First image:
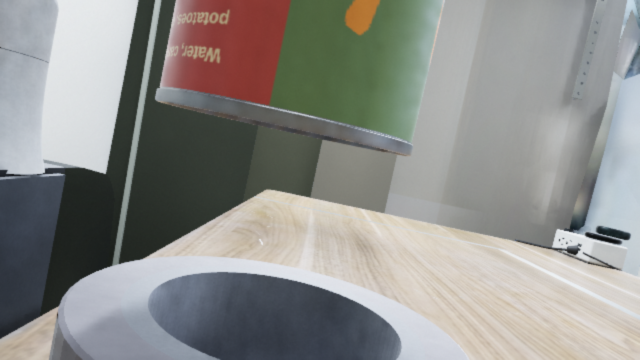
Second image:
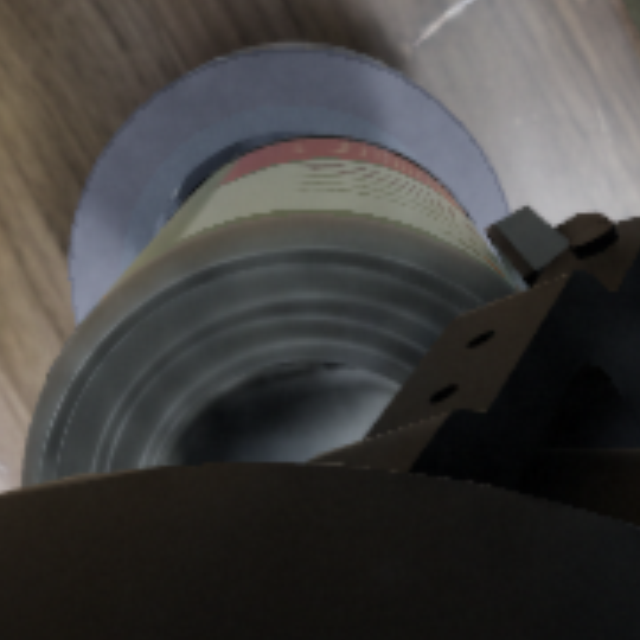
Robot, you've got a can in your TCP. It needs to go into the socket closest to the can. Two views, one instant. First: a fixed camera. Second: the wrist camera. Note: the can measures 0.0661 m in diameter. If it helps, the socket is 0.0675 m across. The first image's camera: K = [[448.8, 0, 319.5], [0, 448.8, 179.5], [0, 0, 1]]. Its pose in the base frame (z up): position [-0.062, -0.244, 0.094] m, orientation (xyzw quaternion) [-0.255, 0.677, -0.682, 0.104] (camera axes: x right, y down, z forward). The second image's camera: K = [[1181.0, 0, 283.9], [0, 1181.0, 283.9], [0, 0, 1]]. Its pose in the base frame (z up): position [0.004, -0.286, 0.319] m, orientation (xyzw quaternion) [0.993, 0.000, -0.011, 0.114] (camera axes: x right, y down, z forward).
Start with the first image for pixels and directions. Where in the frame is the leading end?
(286, 130)
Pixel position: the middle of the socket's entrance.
(278, 312)
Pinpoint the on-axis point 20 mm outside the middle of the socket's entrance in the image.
(293, 241)
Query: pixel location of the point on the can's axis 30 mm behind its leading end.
(310, 16)
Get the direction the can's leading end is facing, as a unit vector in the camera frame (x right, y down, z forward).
[-0.21, 0.97, 0.07]
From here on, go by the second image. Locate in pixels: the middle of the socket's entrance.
(292, 277)
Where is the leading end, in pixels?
(320, 307)
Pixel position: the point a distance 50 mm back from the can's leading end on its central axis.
(317, 382)
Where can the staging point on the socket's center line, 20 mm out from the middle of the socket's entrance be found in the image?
(291, 297)
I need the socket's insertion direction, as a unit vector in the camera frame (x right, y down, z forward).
[0.02, -0.23, 0.97]
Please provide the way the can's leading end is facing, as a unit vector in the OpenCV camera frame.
[0.04, -0.21, 0.98]
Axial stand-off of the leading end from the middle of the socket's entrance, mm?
49 mm
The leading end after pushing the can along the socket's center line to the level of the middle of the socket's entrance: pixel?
(318, 255)
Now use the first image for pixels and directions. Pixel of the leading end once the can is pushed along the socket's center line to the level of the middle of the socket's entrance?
(249, 308)
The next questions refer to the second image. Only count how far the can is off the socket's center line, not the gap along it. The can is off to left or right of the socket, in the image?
Right
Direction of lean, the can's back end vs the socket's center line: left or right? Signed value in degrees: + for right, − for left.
-1
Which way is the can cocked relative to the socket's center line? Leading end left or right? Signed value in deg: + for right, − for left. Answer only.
1
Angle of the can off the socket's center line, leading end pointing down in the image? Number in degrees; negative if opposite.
1
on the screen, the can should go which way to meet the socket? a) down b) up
a
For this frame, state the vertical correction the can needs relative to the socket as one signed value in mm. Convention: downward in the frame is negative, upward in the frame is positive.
-5 mm
